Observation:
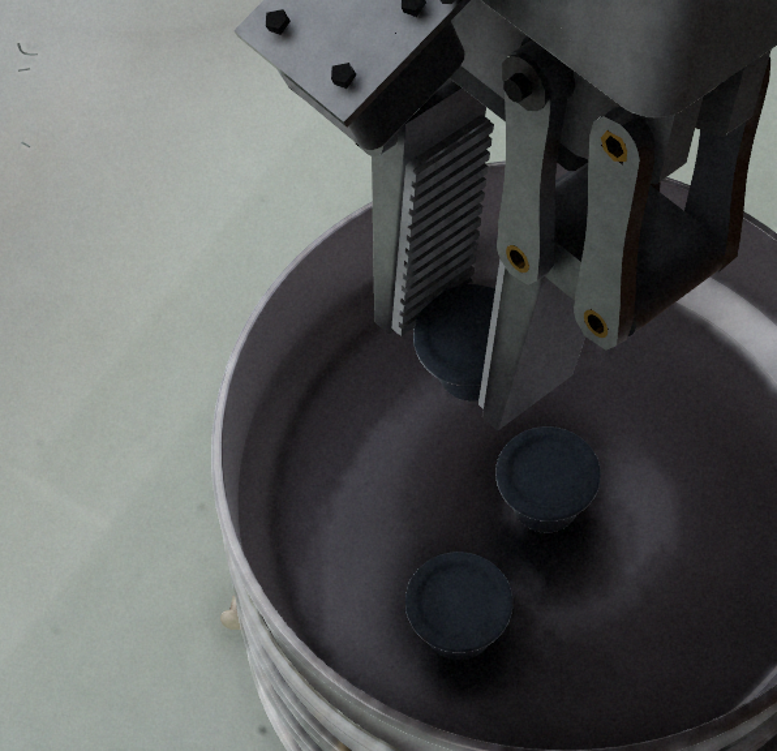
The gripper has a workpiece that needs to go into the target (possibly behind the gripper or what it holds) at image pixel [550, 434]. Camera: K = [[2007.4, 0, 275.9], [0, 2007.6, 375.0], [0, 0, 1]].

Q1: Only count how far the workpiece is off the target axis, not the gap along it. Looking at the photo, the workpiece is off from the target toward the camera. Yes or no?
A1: No
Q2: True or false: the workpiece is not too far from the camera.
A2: False
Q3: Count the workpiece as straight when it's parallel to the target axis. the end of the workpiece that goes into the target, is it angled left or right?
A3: right
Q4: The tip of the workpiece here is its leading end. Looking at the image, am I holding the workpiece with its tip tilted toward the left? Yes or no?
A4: No
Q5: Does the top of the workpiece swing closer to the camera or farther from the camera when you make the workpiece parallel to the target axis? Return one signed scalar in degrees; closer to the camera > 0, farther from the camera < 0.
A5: -2.1
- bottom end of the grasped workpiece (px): (474, 370)
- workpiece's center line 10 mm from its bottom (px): (471, 347)
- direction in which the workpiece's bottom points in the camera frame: [0.14, 0.48, 0.87]
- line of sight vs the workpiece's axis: 29.2°
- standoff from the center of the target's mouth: 17.8 mm
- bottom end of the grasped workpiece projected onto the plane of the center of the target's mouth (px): (473, 409)
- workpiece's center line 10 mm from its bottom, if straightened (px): (474, 346)
